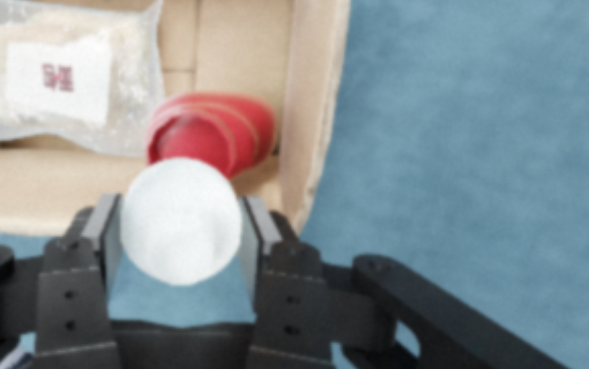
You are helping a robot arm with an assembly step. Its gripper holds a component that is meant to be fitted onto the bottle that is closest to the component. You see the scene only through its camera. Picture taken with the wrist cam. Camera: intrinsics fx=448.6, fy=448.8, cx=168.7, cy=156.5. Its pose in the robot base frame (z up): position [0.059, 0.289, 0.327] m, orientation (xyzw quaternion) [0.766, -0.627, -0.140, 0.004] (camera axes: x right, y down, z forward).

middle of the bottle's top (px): (188, 156)
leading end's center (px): (180, 212)
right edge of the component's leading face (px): (237, 212)
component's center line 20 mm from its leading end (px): (180, 235)
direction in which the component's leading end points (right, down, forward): [0.02, -0.25, 0.97]
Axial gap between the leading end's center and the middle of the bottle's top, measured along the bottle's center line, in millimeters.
Hard to tell when looking along the axis: roughly 8 to 26 mm. A look from the side would help.
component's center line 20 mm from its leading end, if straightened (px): (169, 231)
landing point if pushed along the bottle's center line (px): (187, 200)
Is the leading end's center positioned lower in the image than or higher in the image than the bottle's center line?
lower
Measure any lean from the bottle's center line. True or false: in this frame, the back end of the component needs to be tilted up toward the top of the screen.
True
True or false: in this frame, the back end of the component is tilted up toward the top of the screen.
False
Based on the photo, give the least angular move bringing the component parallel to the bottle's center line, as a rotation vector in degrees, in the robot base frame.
[-11, 2, 0]
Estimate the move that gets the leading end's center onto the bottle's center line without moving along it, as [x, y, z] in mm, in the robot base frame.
[17.6, 3.1, 0.0]
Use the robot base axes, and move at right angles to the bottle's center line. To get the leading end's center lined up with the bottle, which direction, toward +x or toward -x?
+x
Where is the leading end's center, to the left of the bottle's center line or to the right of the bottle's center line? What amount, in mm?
0.0 mm
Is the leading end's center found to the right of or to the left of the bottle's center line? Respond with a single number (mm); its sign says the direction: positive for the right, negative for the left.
0.0
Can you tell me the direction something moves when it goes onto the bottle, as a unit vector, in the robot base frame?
[0.00, 0.00, -1.00]
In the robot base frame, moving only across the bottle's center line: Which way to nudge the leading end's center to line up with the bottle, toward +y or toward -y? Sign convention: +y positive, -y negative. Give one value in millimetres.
+3.1
